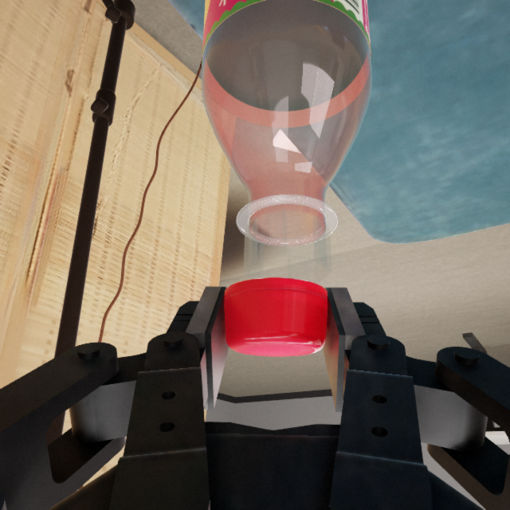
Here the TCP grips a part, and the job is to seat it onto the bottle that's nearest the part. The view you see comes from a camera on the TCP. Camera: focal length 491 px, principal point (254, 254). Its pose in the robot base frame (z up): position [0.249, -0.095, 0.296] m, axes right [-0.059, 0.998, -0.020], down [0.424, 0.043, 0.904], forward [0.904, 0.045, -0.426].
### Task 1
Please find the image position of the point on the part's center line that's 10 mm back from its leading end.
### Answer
(275, 324)

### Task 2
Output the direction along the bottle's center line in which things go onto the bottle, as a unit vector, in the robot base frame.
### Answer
[0.00, 0.00, -1.00]

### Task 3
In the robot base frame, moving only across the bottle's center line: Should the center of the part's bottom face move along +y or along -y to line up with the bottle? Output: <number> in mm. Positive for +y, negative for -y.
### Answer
+2.8

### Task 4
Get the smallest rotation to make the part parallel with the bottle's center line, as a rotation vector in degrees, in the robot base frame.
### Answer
[0, -5, 0]

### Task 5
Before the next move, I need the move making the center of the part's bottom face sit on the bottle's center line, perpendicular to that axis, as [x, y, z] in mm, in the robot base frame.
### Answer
[-7.2, 2.8, 0.0]

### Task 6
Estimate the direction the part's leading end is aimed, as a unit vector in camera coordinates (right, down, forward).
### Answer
[0.02, -0.94, 0.35]

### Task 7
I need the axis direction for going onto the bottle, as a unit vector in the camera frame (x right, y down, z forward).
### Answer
[0.02, -0.90, 0.43]

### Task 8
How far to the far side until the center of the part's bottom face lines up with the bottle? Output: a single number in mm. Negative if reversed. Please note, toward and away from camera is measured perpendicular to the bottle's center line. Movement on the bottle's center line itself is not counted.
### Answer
-6.9

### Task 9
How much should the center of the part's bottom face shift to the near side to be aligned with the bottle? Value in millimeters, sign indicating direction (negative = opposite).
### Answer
+6.9

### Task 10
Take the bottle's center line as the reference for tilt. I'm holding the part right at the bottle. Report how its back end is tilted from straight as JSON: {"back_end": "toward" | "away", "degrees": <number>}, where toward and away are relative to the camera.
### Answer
{"back_end": "away", "degrees": 4.9}

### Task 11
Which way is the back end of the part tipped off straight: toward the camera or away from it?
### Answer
The back end is tipped away from the camera.

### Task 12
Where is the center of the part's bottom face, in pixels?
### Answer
(275, 292)

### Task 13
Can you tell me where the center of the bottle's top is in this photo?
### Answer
(287, 272)

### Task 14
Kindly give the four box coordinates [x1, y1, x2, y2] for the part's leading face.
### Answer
[224, 277, 327, 305]

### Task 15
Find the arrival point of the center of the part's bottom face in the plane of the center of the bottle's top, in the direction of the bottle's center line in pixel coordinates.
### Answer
(275, 281)
